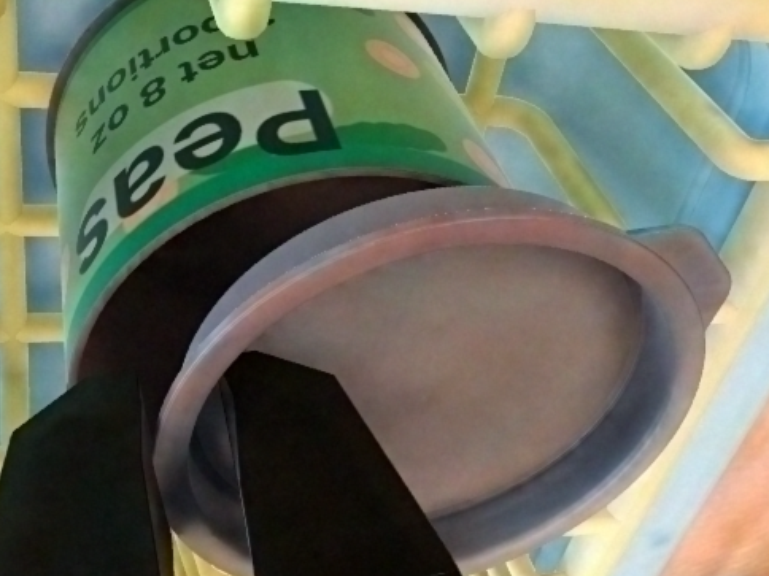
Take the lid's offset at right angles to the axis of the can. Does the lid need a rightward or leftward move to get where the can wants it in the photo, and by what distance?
Leftward, 10.5 mm

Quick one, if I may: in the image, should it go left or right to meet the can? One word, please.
left
